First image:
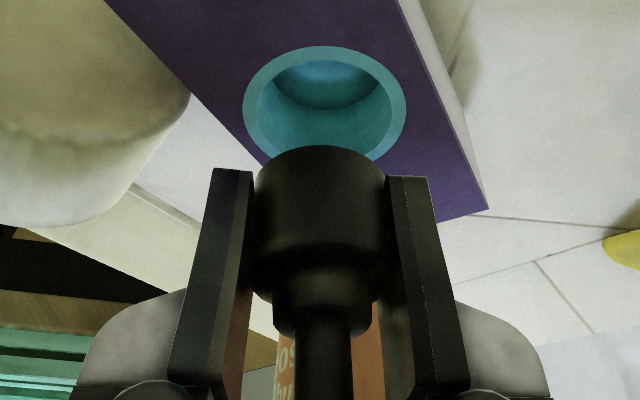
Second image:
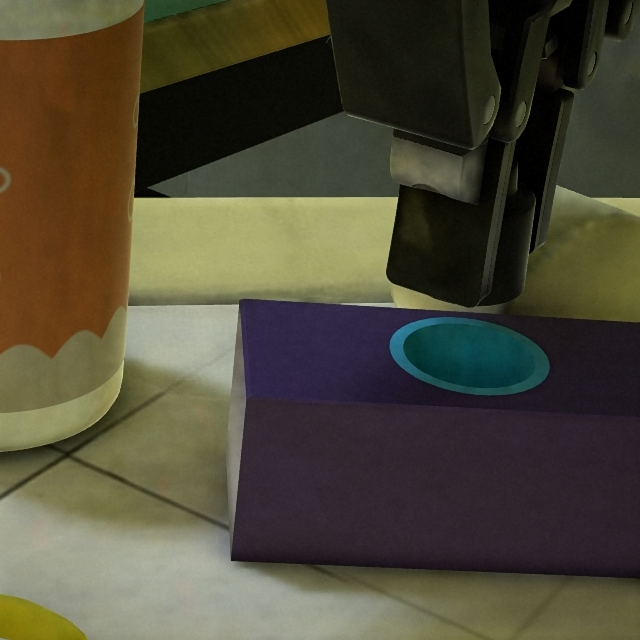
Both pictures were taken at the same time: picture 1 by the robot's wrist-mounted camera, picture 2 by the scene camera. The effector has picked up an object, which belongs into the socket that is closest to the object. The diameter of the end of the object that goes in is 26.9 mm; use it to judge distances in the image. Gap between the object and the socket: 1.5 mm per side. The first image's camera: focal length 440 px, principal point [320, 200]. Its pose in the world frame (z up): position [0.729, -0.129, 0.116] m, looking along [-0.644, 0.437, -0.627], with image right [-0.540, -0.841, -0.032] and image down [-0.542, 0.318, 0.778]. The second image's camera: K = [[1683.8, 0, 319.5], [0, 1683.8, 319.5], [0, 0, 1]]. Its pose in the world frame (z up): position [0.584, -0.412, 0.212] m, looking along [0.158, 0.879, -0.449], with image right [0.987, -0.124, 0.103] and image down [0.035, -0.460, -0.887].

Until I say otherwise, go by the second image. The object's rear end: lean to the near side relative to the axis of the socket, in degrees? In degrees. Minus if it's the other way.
1
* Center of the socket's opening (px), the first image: [323, 118]
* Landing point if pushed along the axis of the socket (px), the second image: [452, 348]
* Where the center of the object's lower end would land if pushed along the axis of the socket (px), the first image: [322, 132]
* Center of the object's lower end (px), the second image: [463, 279]
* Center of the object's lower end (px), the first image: [320, 190]
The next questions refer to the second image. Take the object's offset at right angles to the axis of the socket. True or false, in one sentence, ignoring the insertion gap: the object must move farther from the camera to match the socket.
False, it must not move farther from the camera.
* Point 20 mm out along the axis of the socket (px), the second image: [482, 273]
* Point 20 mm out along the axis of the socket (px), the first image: [321, 187]
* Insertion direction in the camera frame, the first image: [0.03, -0.78, 0.63]
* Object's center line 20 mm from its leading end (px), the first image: [319, 277]
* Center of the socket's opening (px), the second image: [469, 354]
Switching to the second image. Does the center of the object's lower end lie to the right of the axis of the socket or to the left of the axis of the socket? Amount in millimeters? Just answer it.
4 mm left
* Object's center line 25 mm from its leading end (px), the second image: [479, 173]
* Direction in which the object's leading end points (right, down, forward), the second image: [-0.10, 0.88, 0.47]
